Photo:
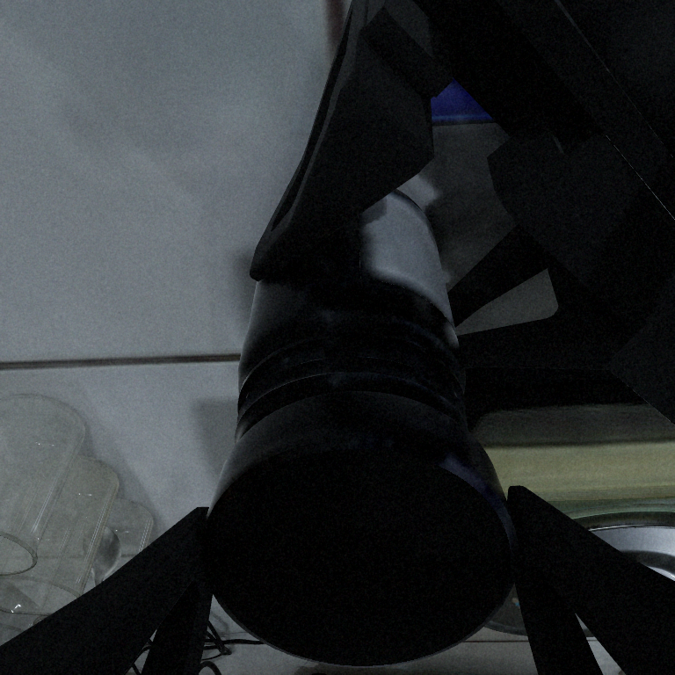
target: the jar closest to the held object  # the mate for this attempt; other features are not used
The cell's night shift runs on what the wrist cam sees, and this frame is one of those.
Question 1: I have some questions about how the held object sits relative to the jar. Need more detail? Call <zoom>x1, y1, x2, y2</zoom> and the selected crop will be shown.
<zoom>130, 255, 550, 675</zoom>
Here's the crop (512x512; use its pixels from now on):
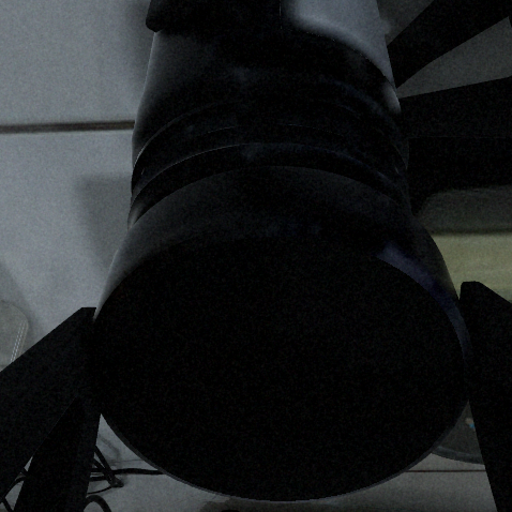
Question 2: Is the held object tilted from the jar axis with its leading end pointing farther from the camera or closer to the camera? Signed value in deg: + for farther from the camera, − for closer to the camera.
19
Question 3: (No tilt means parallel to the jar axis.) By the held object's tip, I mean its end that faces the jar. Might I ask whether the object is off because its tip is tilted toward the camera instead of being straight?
No
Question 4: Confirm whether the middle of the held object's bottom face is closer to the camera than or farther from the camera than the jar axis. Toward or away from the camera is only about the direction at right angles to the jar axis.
closer
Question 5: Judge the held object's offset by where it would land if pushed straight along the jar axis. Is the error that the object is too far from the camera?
No
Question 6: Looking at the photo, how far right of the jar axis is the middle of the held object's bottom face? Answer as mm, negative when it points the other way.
1
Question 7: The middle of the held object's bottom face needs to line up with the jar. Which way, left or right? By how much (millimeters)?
left, 1 mm
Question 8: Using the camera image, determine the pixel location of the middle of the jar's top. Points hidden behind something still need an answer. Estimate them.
(270, 257)
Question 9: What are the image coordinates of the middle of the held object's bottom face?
(277, 311)
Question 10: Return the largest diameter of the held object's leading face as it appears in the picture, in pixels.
344 px
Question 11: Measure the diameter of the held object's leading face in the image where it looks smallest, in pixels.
264 px
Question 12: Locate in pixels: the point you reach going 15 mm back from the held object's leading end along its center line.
(279, 376)
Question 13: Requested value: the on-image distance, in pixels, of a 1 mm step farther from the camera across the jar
2.7
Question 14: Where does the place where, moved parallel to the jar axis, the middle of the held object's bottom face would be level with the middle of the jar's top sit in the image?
(276, 255)
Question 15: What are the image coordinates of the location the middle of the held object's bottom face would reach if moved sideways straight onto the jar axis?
(271, 313)
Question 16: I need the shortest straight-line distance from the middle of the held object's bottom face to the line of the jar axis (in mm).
1 mm
